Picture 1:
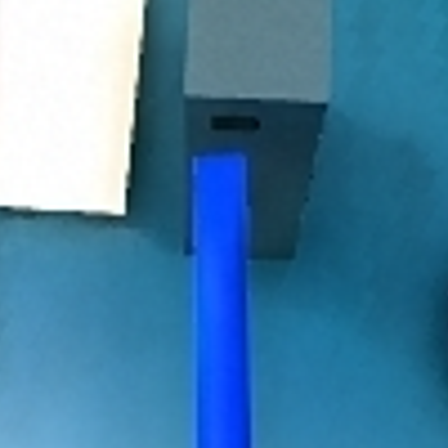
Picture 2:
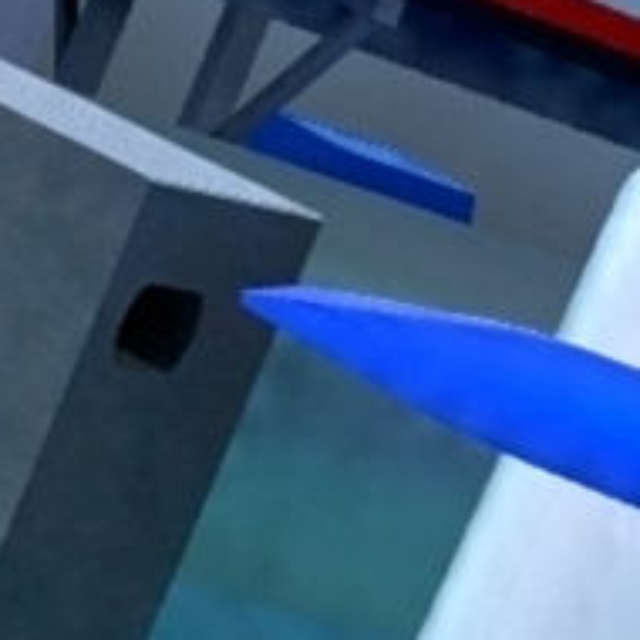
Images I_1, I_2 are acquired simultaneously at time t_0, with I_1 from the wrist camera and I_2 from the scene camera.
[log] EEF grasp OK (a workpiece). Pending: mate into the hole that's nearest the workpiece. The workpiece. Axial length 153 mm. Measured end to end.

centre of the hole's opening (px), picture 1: [232, 123]
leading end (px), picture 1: [220, 156]
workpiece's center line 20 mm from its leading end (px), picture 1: [221, 271]
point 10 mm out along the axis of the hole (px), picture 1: [230, 180]
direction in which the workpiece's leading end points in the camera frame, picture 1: [0.00, -0.94, 0.33]
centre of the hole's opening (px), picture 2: [158, 329]
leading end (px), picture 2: [269, 292]
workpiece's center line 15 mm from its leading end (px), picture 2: [456, 366]
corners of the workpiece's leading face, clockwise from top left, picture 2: [238, 286], [303, 281], [298, 298], [234, 304]
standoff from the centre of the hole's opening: 8.4 mm
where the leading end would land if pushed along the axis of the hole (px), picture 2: [177, 245]
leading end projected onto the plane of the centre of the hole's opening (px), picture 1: [222, 107]
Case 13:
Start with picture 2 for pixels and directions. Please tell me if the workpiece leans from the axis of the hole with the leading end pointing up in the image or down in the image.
down
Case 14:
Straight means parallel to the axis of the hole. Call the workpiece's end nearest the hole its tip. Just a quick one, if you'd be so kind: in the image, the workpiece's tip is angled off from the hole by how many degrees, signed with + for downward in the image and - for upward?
+5°
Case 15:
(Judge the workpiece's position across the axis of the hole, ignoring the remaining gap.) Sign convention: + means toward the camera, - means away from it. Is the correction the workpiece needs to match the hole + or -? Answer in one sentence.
The correction is -.
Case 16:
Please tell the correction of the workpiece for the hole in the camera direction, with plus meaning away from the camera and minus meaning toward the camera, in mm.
+2.9 mm
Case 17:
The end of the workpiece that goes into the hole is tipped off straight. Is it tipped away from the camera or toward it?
toward
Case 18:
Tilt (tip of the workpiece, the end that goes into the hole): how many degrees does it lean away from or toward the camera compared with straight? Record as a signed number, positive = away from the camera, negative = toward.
-2°
